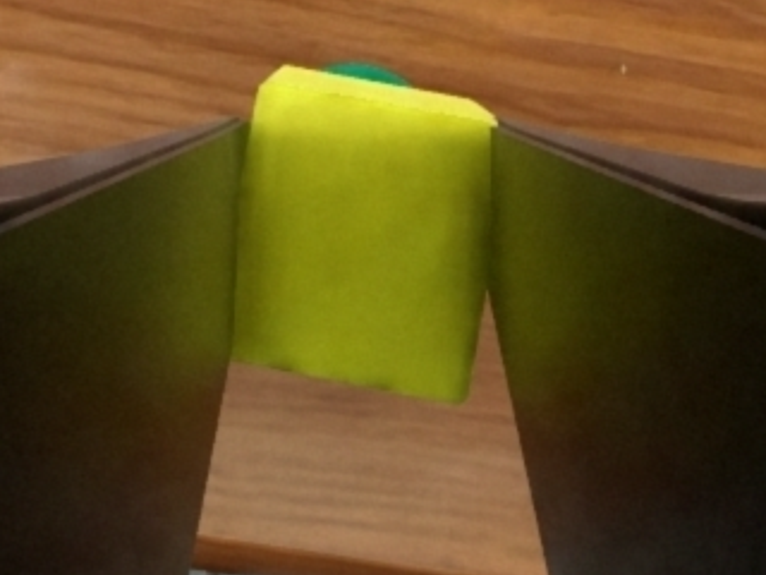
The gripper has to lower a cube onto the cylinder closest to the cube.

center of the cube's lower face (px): (358, 186)
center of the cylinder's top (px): (352, 158)
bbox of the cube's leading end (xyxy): [238, 62, 476, 314]
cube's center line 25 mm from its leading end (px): (358, 234)
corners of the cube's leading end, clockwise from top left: (280, 62), (476, 99), (438, 314), (238, 275)
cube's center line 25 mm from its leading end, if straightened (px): (369, 166)
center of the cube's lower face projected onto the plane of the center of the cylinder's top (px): (356, 190)

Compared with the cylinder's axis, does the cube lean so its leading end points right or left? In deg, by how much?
right, 3°

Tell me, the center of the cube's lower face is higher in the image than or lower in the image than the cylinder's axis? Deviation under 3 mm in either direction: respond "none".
lower

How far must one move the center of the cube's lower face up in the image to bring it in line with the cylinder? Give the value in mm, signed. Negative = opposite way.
5

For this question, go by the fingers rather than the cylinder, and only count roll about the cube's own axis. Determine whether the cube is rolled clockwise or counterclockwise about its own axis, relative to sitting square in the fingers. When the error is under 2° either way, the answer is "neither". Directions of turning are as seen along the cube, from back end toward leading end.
clockwise

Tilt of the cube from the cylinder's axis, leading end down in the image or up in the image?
up

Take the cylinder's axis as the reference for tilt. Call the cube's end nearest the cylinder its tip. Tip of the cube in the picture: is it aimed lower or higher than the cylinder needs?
higher
